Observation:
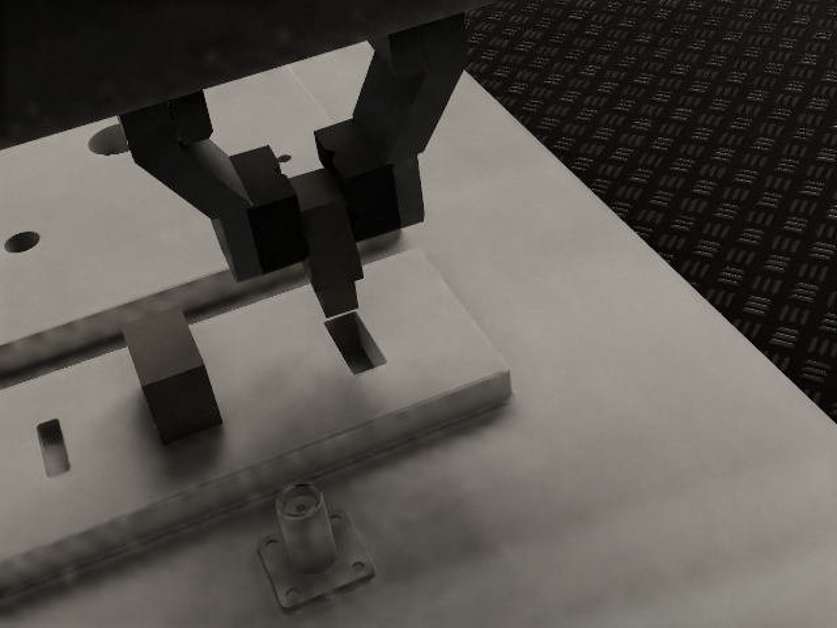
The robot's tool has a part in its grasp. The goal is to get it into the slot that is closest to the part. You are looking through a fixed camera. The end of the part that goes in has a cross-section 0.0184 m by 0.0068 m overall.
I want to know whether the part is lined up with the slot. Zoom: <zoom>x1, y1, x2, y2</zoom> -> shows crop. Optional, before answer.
<zoom>180, 10, 560, 390</zoom>
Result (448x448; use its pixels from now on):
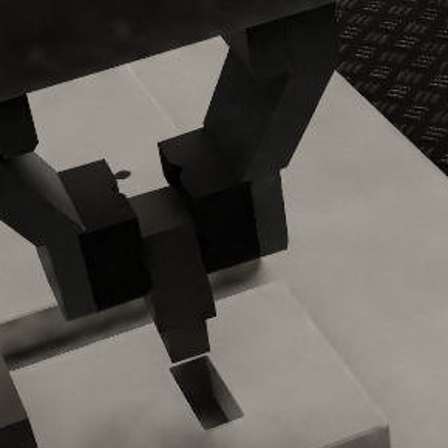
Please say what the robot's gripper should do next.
Swing the part's rear end 10° away from the viewer, pivoting on its bottom. Turn it 3° anticlockwise, as seen from its rear end. Move the part 2.7 mm to the right and 1.3 mm toward the viewer. Then guide it straight in.
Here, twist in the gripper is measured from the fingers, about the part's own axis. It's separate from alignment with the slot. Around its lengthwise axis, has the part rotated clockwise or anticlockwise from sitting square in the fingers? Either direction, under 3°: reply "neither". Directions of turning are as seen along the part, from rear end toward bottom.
neither
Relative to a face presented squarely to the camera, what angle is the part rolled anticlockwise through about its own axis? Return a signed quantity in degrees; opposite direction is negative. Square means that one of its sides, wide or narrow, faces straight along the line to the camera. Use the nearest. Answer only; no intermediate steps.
+11
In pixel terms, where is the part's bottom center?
(174, 320)
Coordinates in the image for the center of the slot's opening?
(205, 391)
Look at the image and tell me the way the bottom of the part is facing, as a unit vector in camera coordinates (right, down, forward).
[0.06, 0.66, 0.75]
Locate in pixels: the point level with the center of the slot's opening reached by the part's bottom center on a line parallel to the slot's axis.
(189, 390)
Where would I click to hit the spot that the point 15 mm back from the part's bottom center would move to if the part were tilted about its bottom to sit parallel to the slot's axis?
(159, 249)
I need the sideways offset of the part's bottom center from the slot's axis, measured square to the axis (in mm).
3.0
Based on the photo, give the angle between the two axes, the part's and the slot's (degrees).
10
